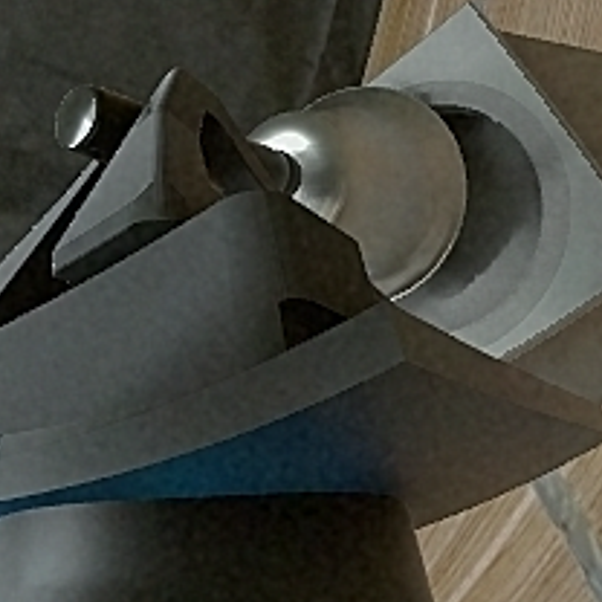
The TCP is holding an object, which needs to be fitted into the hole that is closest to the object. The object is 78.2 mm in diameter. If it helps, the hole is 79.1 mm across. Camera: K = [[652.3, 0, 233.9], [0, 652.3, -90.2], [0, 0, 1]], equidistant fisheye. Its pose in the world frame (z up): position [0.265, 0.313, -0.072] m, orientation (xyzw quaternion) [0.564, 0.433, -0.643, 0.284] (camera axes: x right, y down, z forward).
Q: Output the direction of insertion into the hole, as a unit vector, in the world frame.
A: [0.00, -0.69, -0.73]

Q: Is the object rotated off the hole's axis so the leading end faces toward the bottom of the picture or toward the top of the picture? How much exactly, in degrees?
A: up, 2 deg

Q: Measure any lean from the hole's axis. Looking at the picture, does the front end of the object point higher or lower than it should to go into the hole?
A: higher

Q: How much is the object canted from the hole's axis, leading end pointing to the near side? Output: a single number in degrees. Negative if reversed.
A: -5

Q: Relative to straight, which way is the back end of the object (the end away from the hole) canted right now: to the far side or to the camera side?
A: Camera side

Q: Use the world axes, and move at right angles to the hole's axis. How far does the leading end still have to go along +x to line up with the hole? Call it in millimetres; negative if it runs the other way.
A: +5.4

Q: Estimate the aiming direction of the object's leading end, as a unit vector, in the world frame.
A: [-0.06, -0.74, -0.67]

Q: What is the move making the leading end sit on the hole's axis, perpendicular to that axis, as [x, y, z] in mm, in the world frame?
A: [5.4, 17.3, -16.3]

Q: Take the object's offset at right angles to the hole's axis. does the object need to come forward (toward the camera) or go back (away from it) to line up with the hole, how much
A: forward, 24.4 mm

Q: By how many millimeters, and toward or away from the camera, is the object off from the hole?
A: 24.4 mm away from the camera.
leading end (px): (356, 196)
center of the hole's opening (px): (425, 218)
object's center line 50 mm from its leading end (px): (280, 178)
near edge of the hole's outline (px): (537, 247)
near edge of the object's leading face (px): (462, 226)
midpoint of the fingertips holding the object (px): (174, 105)
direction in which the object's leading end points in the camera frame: [0.57, 0.45, 0.69]
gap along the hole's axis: 6.4 mm
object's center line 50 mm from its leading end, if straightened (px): (270, 167)
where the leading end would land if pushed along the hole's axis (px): (365, 198)
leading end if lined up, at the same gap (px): (417, 216)
